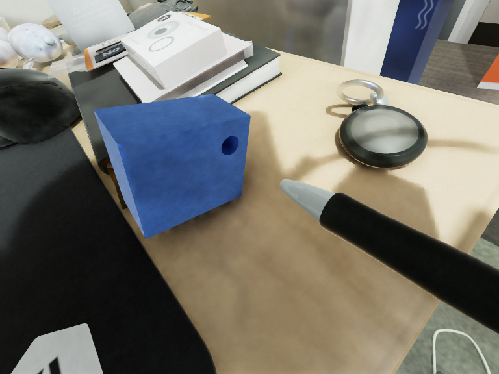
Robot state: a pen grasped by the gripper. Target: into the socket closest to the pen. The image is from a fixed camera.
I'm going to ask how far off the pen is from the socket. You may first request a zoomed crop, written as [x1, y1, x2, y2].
[180, 100, 400, 320]
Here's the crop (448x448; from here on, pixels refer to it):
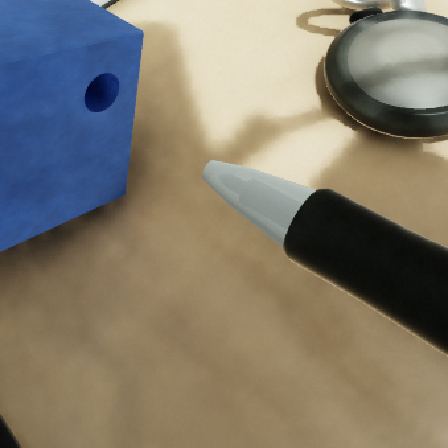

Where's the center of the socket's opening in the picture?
(102,93)

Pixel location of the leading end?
(209,170)

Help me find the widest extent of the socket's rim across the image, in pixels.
43 px

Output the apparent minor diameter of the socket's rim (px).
30 px

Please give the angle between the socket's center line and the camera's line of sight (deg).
46.1°

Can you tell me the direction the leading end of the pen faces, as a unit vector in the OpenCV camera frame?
[-0.69, -0.43, 0.58]

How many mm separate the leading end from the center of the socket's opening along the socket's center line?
30.6 mm

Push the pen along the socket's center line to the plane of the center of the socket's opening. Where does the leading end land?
(99,87)

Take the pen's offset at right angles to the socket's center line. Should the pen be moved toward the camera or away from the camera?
away from the camera

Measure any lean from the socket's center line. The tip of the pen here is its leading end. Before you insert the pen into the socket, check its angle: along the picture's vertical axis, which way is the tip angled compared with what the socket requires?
Down

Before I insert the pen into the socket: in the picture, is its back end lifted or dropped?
Lifted
